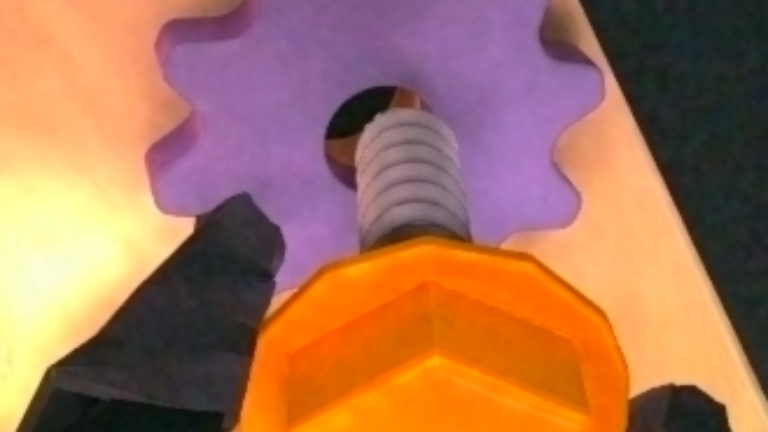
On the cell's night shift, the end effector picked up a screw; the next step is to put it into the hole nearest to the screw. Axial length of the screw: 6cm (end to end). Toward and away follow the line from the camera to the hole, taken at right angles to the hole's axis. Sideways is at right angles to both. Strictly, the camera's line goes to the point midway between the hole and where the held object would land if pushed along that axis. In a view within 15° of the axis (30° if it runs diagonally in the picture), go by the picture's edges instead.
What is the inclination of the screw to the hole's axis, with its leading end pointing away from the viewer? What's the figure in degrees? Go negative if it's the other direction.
0
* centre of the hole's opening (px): x=381, y=141
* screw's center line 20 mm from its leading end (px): x=416, y=242
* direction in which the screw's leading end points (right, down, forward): [0.03, -0.54, 0.84]
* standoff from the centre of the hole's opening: 4.4 mm
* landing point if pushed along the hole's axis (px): x=397, y=133
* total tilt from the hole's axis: 12 deg
